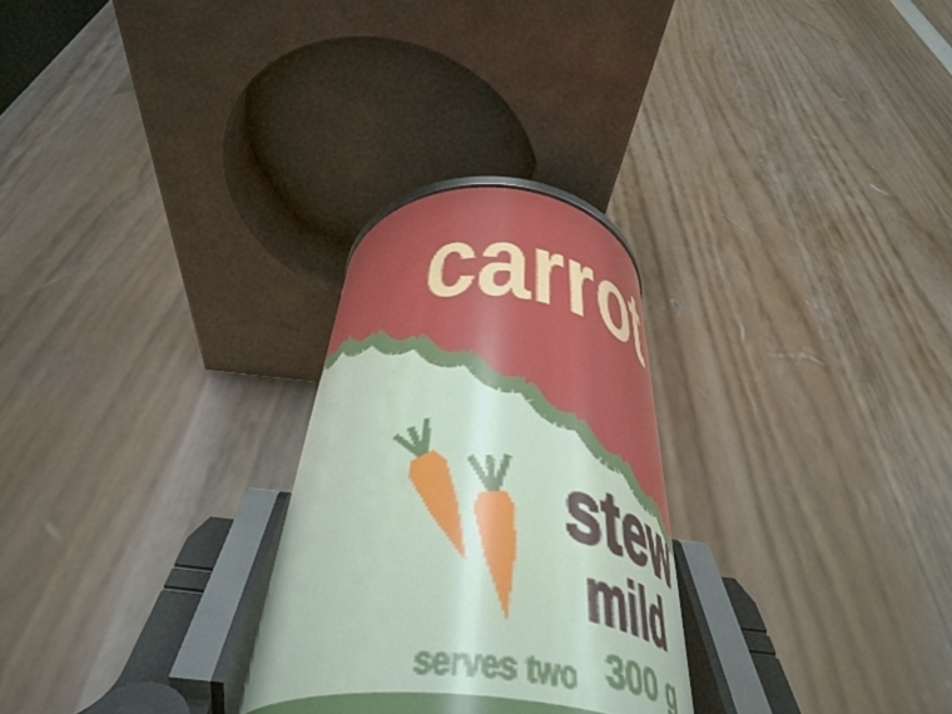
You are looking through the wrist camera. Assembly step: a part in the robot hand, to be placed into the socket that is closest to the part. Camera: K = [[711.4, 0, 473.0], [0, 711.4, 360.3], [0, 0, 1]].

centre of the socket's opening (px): x=382, y=192
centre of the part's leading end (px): x=491, y=297
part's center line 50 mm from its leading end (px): x=479, y=493
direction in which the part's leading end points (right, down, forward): [0.06, -0.77, 0.64]
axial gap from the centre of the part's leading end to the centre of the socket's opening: 10.5 mm
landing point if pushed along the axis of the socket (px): x=492, y=266
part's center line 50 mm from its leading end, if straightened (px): x=484, y=489

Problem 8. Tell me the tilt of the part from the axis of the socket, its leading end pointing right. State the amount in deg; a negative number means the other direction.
1

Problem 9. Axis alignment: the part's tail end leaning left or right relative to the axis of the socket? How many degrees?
left, 1°

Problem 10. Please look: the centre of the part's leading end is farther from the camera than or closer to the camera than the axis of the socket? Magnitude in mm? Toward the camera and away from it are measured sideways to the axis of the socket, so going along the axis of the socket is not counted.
farther, 16.8 mm

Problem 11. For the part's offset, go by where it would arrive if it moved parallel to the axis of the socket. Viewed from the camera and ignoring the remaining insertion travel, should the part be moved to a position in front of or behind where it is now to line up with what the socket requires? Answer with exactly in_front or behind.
in_front

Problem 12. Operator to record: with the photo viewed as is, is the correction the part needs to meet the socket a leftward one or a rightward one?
Leftward

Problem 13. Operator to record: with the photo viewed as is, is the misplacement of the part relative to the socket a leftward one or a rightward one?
Rightward

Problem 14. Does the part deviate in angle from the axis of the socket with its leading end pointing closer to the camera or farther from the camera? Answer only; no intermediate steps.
closer
